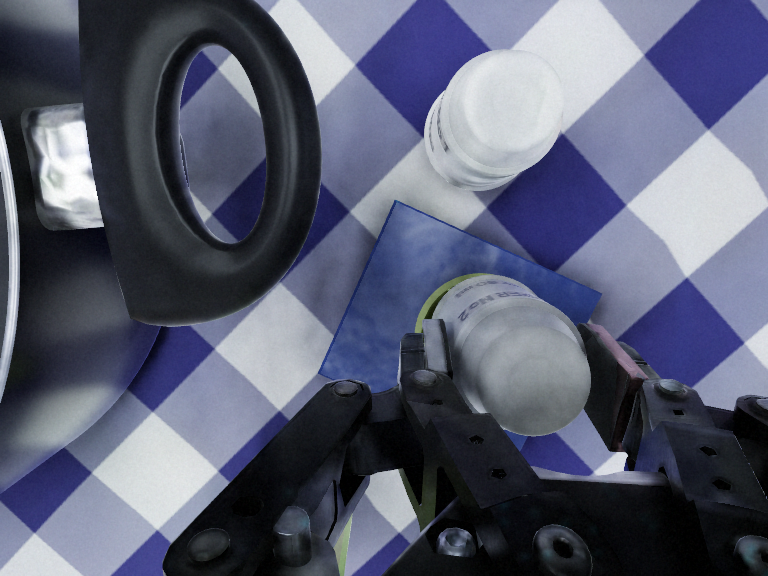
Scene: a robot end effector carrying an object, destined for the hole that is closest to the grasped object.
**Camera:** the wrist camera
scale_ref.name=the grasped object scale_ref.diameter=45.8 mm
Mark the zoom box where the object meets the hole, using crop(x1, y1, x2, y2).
crop(370, 190, 600, 420)
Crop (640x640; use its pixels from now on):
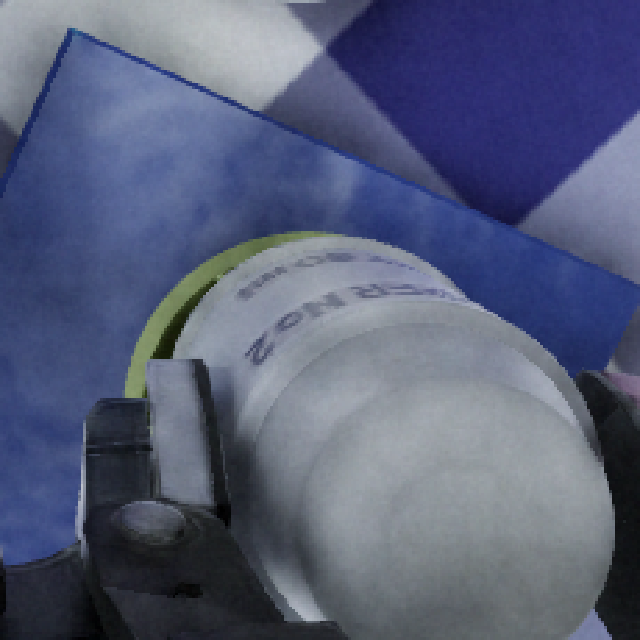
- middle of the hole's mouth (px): [303, 409]
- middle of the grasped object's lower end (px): [331, 401]
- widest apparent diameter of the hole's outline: 324 px
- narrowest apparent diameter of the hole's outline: 311 px
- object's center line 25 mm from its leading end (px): [366, 437]
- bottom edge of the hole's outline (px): [299, 564]
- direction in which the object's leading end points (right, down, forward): [0.03, -0.09, 1.00]
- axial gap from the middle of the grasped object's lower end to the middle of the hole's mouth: 14.5 mm
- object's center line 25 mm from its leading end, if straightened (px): [366, 450]
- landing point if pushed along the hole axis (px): [314, 378]
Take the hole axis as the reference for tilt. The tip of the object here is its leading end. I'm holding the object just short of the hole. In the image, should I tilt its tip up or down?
Up
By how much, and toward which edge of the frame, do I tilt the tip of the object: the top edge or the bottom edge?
3° toward the top edge
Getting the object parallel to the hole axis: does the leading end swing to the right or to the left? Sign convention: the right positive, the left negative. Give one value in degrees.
0
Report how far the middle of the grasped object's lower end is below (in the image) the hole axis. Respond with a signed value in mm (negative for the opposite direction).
-4.8
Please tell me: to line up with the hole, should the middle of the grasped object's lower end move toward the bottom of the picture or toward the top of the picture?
down
